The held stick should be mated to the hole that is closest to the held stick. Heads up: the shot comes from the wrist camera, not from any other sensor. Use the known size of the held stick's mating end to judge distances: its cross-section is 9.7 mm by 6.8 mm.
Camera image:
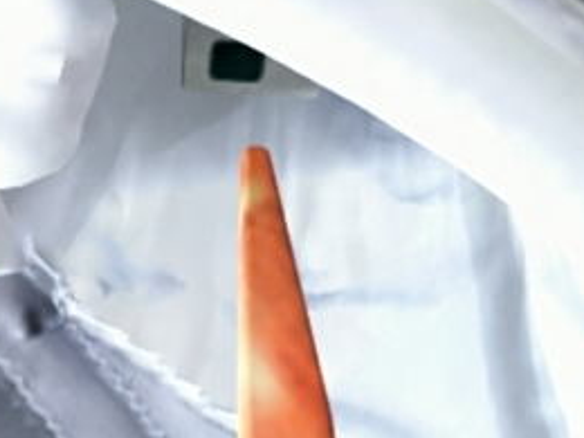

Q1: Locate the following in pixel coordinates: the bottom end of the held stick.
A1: (254, 157)
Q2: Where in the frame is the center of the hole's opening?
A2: (237, 61)
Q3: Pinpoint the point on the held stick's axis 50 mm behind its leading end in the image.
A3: (271, 310)
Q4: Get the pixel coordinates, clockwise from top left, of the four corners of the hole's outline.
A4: (214, 41), (264, 44), (259, 81), (210, 78)
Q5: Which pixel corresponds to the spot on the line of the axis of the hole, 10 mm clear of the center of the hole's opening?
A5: (237, 91)
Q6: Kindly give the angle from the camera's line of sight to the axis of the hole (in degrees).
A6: 35 degrees
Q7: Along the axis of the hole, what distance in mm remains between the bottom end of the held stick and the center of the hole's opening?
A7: 31.9 mm
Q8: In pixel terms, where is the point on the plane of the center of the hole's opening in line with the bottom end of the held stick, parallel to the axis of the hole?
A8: (252, 59)
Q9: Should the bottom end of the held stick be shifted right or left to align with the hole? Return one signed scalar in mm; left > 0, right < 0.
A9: 3.5
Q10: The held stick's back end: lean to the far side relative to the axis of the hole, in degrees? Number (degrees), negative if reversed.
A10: -5
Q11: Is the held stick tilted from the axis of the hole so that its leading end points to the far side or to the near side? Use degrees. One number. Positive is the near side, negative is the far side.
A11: -5
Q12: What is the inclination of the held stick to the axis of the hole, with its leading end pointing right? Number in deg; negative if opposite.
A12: -3
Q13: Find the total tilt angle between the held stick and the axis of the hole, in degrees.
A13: 6 degrees
